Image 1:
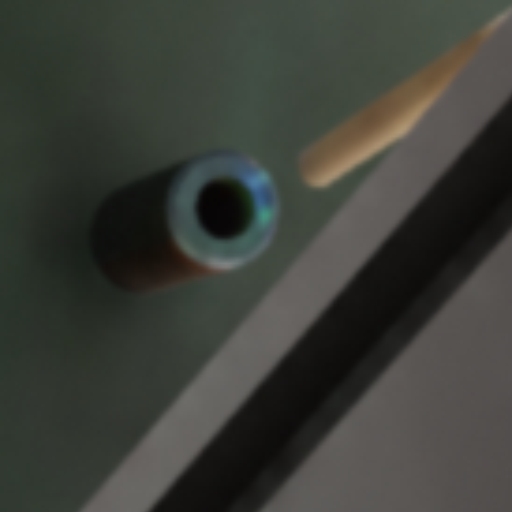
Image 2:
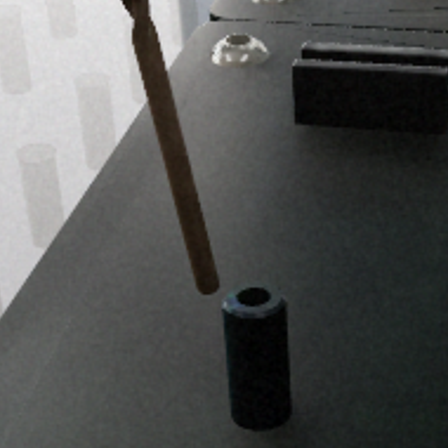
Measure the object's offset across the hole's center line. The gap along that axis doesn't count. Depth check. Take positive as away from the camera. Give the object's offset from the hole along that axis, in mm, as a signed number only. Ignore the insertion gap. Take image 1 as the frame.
+4.6
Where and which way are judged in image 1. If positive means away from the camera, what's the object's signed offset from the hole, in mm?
+4.6 mm
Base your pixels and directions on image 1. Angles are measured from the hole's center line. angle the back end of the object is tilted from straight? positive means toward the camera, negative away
-9°
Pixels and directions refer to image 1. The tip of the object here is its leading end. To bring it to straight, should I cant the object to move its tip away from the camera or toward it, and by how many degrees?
Tip away from the camera, 9°
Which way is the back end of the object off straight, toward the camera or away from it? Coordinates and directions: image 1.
Away from the camera, by 9°.
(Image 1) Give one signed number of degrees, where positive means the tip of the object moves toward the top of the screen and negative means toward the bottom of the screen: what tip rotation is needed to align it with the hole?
7
